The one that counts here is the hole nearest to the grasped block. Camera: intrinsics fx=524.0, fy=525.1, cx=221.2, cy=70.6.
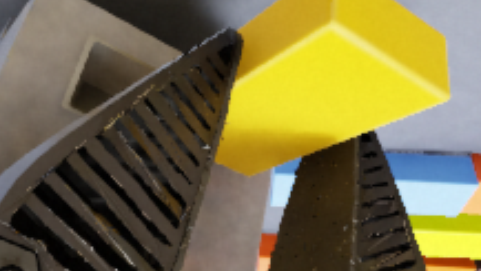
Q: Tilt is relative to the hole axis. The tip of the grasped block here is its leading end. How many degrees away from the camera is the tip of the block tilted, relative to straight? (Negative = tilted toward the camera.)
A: -2°

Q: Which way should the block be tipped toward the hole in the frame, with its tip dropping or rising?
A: rising

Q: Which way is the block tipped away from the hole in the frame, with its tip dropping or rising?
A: dropping

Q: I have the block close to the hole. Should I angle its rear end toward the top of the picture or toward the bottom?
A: Bottom

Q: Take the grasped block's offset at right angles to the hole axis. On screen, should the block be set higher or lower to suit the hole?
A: higher

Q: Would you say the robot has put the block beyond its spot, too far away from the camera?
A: Yes
